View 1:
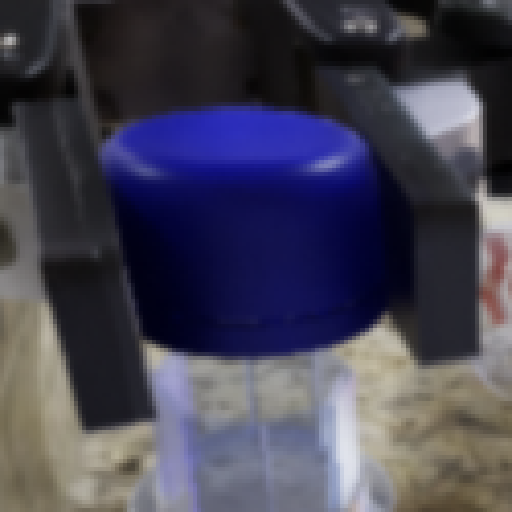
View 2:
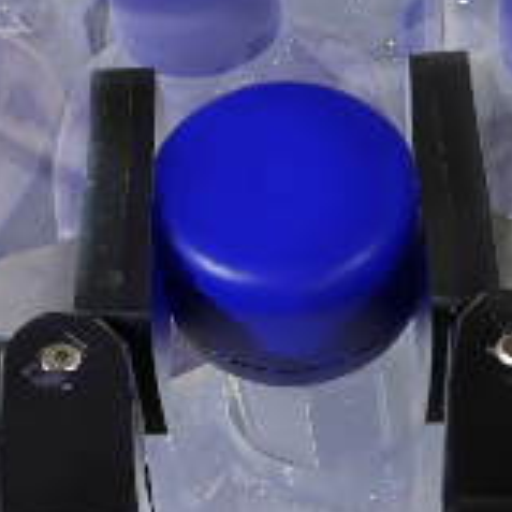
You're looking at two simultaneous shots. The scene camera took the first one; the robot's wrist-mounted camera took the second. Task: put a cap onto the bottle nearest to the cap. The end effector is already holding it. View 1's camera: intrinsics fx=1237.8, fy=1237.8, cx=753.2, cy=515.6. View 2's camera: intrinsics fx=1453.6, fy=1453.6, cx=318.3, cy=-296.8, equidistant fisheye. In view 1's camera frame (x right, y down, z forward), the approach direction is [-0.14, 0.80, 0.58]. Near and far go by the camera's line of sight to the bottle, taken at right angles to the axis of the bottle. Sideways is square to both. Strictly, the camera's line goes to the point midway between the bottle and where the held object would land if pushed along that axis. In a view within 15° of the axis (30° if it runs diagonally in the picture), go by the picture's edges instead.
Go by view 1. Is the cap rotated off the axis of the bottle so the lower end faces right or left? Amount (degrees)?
right, 2°
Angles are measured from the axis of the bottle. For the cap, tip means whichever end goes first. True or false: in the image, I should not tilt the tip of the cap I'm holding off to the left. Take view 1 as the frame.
False
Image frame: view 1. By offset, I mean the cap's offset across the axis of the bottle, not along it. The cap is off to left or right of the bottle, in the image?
Right
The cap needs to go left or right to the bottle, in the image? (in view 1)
Left
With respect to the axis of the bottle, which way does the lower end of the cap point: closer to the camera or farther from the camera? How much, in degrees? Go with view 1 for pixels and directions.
closer, 5°
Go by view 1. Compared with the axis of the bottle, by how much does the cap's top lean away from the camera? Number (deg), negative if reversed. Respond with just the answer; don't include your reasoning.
5
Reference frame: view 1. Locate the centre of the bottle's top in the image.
[252, 375]
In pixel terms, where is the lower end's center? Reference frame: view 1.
[260, 309]
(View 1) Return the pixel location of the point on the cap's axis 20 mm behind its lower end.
[238, 139]
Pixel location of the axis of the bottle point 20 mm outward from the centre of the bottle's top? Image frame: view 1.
[236, 222]
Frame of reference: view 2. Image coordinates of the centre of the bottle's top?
[315, 317]
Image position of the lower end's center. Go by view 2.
[293, 275]
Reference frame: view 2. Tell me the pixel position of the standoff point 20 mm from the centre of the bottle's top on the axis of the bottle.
[300, 215]
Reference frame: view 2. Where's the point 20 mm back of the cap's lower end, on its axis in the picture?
[279, 178]
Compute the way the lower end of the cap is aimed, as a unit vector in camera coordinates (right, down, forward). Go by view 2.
[0.06, 0.80, 0.60]
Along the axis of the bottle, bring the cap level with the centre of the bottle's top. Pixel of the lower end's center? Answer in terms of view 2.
[300, 318]
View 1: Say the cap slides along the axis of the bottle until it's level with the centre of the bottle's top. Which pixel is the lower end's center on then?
[267, 374]
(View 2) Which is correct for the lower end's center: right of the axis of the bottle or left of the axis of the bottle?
left
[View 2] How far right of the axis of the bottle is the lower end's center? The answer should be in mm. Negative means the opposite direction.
-1.7
